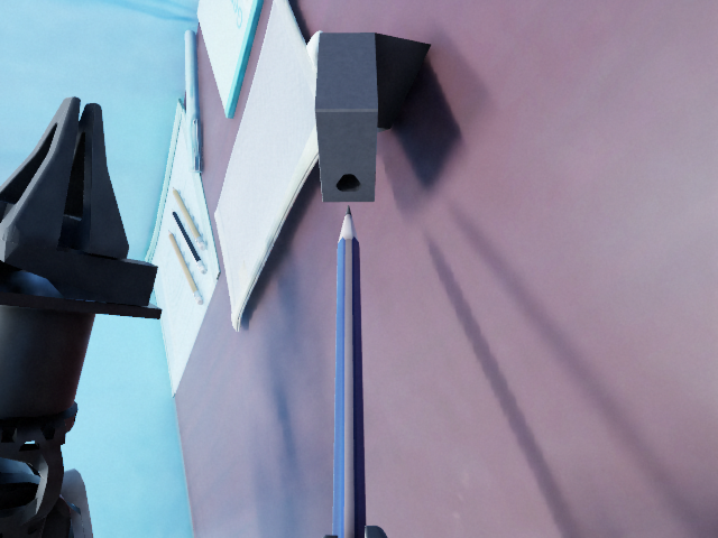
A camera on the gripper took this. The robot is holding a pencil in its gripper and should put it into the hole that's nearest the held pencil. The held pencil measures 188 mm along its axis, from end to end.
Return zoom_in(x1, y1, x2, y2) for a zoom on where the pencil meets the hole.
zoom_in(280, 150, 420, 290)
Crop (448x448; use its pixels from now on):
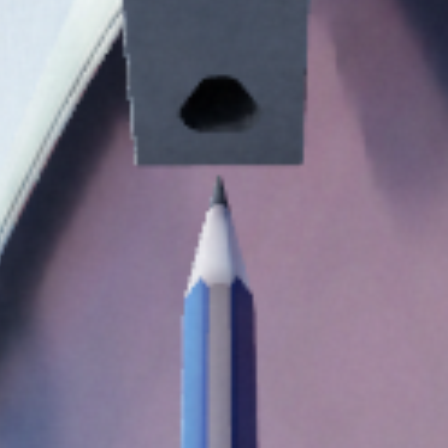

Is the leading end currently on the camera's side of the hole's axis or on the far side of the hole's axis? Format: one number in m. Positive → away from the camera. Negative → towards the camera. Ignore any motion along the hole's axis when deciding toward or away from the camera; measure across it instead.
+0.0047

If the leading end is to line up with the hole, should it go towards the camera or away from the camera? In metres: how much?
Towards, 0.0047 m

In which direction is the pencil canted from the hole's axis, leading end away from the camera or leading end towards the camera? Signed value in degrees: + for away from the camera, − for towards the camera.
+8

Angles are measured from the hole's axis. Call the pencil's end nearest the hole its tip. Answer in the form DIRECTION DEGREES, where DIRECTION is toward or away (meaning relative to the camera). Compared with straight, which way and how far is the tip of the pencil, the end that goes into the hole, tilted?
away 8

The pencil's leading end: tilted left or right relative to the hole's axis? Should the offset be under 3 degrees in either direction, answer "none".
none

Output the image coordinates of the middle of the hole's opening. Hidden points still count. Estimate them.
(220, 107)

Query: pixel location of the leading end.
(219, 177)

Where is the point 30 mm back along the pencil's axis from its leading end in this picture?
(219, 377)

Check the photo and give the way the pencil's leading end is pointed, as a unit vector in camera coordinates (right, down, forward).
[-0.02, -0.73, 0.68]

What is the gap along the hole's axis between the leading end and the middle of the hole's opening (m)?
0.0061 m

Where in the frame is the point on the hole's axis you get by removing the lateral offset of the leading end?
(220, 148)

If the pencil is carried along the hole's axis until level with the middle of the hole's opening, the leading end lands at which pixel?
(219, 136)
